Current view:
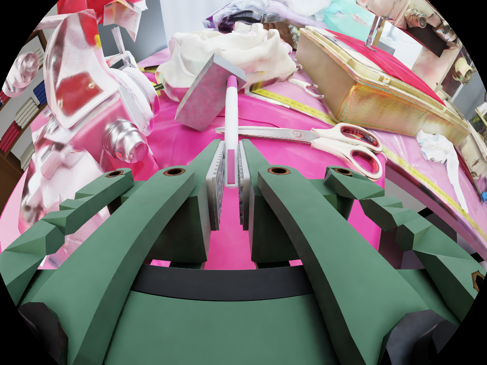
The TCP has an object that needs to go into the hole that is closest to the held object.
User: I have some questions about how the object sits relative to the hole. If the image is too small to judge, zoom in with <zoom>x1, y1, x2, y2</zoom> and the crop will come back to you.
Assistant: <zoom>180, 40, 280, 140</zoom>
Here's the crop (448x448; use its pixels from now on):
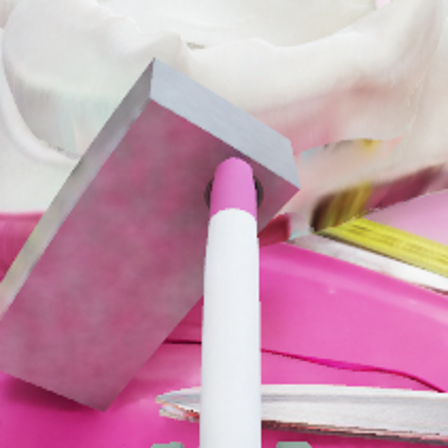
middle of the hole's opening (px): [234, 195]
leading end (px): [233, 165]
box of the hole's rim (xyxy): [208, 173, 260, 216]
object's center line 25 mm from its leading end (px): [232, 257]
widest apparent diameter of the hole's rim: 52 px
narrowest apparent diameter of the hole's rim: 43 px
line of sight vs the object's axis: 41°
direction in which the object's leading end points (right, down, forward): [-0.02, -0.96, 0.26]

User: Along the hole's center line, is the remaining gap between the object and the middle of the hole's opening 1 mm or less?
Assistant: yes
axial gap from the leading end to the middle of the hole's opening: 0.6 mm
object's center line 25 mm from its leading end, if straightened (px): [240, 230]
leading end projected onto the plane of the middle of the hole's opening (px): [233, 164]
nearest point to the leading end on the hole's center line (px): [234, 196]

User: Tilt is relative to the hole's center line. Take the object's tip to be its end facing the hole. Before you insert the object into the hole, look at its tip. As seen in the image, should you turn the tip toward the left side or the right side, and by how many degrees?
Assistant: The left side, 4 degrees

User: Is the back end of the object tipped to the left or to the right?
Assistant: left

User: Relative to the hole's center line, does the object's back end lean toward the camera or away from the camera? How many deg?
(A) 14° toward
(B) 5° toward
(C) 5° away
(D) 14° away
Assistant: D

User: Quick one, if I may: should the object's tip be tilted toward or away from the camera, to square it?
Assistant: Away

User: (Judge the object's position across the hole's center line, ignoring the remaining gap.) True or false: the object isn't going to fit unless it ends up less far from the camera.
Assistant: False

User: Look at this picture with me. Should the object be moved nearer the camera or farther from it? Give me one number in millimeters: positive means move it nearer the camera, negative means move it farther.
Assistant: -7.1 mm
